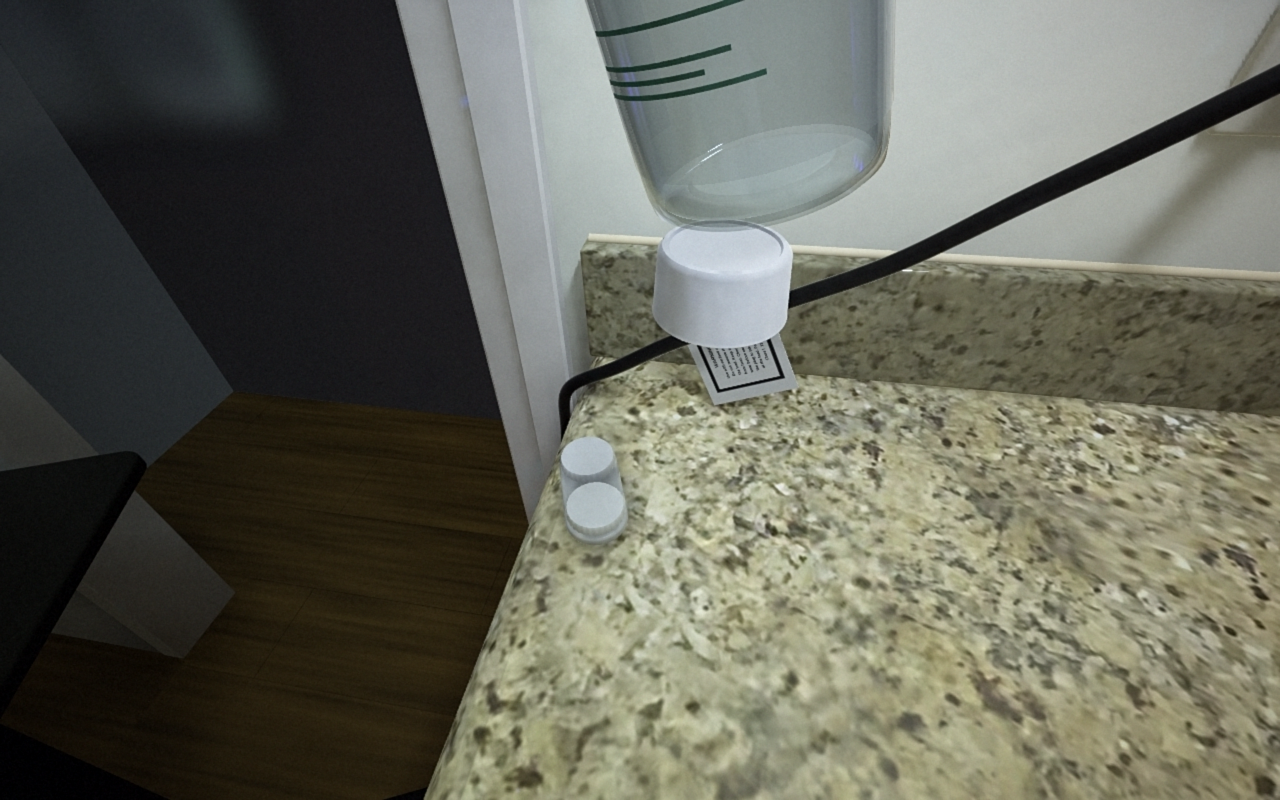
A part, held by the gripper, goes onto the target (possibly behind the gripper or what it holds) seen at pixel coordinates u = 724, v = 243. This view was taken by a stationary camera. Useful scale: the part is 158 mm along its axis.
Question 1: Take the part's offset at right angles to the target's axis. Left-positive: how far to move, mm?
7.5 mm
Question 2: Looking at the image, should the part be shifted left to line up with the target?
Yes
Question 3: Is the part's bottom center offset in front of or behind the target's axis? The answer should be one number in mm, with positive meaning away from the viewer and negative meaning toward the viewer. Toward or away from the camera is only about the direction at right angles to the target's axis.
6.0
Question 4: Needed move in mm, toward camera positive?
6.0 mm
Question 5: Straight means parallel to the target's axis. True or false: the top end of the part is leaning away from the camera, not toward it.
False
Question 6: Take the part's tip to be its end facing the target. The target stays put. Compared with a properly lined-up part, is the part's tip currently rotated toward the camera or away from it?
The tip is rotated 3° away from the camera.
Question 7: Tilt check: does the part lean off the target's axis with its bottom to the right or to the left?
Right
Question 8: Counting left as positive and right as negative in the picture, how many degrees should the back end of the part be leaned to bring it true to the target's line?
-15°
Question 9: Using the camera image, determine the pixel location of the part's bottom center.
(762, 178)
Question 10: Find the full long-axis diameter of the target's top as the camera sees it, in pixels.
132 px
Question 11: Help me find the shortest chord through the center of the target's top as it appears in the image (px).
58 px
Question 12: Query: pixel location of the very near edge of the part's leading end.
(761, 231)
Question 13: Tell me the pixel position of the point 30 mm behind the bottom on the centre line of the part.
(741, 35)
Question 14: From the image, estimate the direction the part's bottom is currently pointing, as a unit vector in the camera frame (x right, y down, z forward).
[0.29, 0.72, 0.64]
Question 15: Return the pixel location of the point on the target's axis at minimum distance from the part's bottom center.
(730, 185)
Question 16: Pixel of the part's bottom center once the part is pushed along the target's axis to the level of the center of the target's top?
(755, 235)
